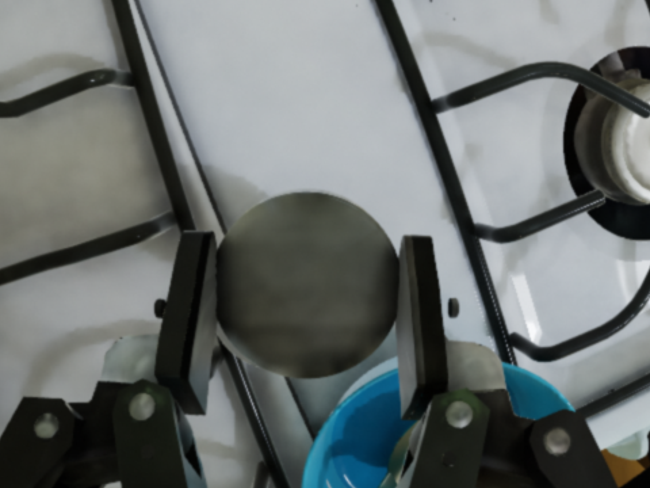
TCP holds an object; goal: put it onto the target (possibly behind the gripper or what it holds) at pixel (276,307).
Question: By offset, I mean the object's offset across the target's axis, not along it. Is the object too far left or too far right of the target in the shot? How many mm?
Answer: Right, 8 mm
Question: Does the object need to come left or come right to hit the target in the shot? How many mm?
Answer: Left, 8 mm
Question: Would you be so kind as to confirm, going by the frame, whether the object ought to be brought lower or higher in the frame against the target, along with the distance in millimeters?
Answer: Lower, 12 mm
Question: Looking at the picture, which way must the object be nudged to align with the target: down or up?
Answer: Down
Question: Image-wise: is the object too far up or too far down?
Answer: Too far up
